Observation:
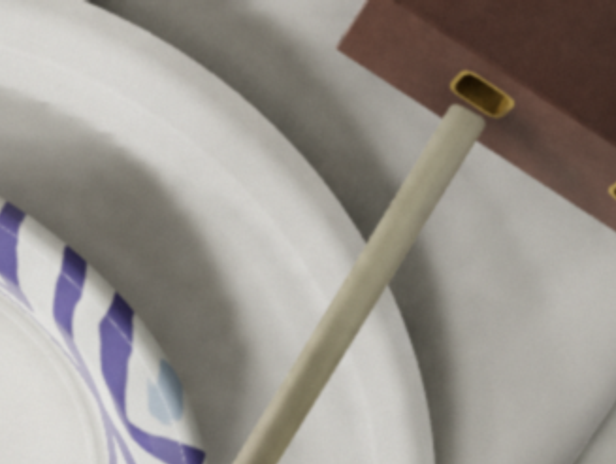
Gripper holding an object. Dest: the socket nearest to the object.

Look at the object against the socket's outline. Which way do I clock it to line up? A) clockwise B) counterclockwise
A

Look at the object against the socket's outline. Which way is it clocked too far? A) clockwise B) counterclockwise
B

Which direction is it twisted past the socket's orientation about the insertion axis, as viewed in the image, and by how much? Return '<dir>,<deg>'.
counterclockwise,8
